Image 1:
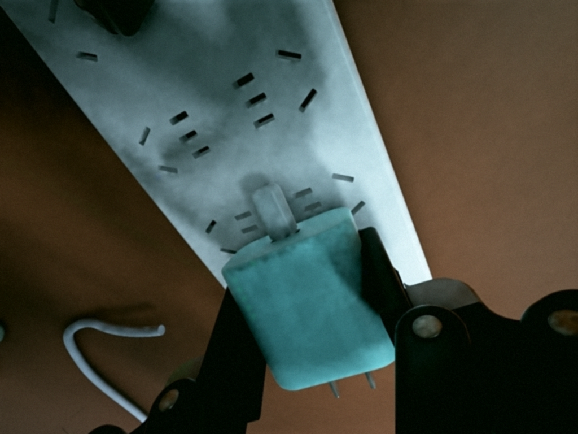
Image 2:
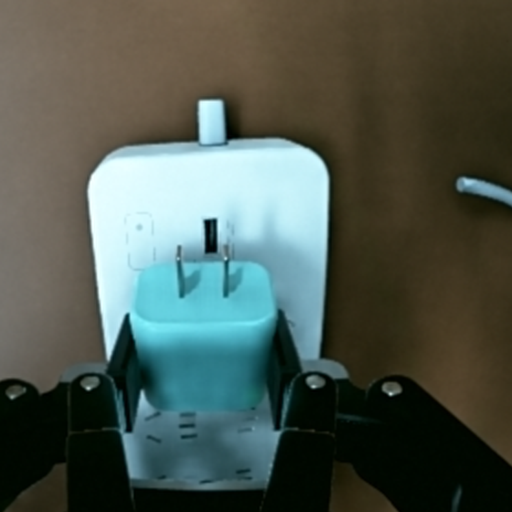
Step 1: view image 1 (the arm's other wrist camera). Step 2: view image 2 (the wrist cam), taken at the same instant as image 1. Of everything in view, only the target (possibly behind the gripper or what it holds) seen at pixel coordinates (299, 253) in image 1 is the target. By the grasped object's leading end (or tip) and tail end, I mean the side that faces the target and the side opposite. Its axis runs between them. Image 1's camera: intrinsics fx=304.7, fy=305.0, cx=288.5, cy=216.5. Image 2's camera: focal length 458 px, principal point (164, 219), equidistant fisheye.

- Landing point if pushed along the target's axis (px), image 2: (200, 295)
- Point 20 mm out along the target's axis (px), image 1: (293, 290)
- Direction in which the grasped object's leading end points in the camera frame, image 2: [0.06, -0.55, 0.83]
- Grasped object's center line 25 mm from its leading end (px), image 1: (309, 311)
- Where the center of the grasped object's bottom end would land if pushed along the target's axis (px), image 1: (317, 255)
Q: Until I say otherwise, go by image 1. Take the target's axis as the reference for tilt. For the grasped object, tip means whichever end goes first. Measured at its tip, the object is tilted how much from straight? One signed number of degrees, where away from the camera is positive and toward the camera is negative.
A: +21°
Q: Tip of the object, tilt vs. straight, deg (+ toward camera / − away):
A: -21°
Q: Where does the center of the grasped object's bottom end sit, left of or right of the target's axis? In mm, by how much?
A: Right, 7.4 mm
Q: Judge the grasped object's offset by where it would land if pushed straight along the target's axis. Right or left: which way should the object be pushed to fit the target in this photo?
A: It should be pushed to the left.
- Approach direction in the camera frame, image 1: [0.13, -0.56, 0.82]
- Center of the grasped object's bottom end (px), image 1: (316, 276)
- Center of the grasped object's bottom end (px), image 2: (204, 308)
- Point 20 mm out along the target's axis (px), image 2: (226, 326)
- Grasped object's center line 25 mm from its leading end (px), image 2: (204, 364)
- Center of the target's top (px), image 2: (217, 302)
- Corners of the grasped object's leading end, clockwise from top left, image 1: (250, 241), (337, 206), (382, 311), (297, 338)
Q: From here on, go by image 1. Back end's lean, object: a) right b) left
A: b
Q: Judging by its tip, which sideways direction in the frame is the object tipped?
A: Right
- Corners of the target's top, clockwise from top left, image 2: (85, 162), (329, 147), (315, 404), (117, 426)
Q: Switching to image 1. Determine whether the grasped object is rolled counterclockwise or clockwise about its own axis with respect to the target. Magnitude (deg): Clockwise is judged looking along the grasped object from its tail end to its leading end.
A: 0°
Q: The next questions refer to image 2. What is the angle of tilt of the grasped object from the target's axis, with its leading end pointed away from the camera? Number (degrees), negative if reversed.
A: -17
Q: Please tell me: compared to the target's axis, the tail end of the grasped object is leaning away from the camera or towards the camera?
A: Away
